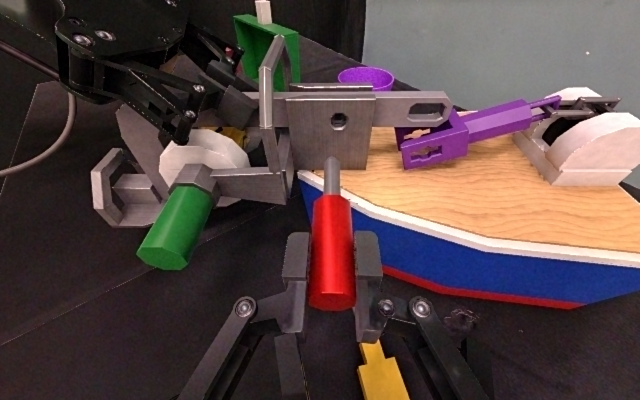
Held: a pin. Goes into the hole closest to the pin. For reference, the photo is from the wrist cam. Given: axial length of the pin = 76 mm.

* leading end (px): x=331, y=159
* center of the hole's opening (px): x=338, y=121
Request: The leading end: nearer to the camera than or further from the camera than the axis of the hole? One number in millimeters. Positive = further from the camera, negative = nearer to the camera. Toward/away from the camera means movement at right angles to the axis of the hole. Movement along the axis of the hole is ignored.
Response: 7.2
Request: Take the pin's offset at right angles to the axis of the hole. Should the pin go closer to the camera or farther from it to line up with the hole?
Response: Closer
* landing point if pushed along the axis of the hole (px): x=331, y=132
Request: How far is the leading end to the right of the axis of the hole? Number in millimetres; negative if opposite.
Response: -4.4
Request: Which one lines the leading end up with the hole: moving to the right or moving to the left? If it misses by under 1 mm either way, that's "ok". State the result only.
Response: right
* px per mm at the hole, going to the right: 1.7
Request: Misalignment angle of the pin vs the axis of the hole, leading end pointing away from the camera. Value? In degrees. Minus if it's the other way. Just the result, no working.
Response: -1
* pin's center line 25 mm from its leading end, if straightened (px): x=331, y=192
